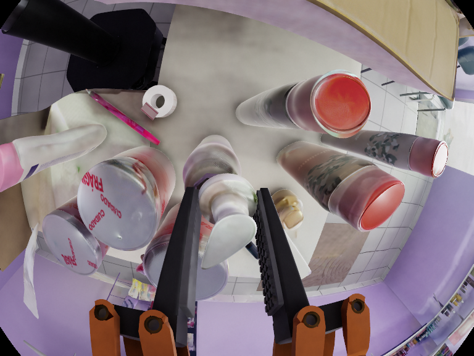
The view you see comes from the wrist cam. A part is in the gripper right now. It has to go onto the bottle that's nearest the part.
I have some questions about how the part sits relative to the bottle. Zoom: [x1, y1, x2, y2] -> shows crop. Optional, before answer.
[190, 120, 320, 250]
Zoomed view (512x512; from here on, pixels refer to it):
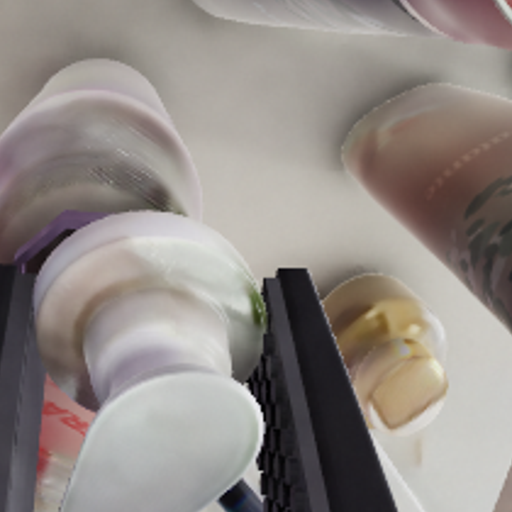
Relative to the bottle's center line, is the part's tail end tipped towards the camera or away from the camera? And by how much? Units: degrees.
Away, 11 degrees
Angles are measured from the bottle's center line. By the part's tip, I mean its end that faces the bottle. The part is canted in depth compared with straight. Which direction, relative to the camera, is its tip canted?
Toward the camera
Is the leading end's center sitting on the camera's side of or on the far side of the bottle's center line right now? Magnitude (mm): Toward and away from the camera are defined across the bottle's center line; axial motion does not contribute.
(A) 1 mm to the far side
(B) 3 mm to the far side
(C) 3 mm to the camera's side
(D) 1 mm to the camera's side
C
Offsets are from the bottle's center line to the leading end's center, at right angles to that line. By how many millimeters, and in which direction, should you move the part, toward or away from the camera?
3 mm away from the camera
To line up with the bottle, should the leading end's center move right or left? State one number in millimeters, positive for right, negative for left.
-8
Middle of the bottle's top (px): [91, 297]
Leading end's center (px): [143, 307]
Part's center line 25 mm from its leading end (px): [159, 433]
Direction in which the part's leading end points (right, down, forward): [-0.11, -0.48, 0.87]
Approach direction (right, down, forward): [-0.11, -0.31, 0.95]
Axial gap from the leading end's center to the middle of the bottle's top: 12 mm
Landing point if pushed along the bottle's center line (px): [139, 277]
